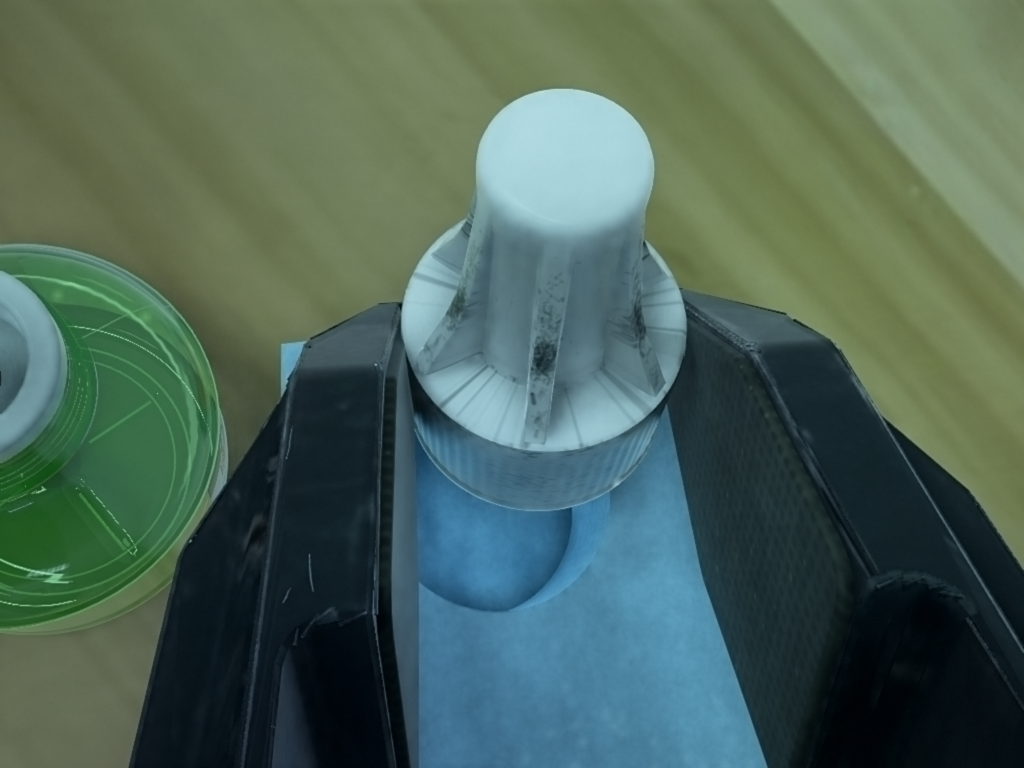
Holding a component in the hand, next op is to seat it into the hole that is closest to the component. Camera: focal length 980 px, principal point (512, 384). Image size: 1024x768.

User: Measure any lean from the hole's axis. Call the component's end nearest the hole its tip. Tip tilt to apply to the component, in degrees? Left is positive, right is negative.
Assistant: +11°
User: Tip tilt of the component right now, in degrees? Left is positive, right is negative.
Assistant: -11°
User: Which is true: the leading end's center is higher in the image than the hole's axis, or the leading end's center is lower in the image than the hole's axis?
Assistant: higher
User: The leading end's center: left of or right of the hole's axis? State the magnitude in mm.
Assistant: 1.5 mm right
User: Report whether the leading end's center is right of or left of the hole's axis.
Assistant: right
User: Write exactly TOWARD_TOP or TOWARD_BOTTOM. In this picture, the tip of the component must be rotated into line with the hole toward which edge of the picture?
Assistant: TOWARD_TOP
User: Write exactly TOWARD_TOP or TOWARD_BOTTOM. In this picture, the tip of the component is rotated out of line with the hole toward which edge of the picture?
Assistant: TOWARD_BOTTOM
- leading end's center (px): (535, 390)
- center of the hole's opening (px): (496, 489)
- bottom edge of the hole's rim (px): (495, 611)
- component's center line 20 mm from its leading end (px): (546, 303)
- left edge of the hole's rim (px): (376, 484)
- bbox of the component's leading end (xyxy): [408, 280, 660, 512]
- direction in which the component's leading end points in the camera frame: [-0.03, 0.41, 0.91]
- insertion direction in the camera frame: [-0.22, 0.27, 0.94]
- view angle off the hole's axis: 15°
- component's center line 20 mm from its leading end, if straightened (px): (587, 334)
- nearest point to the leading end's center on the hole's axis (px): (522, 468)
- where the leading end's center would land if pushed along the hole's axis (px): (508, 418)
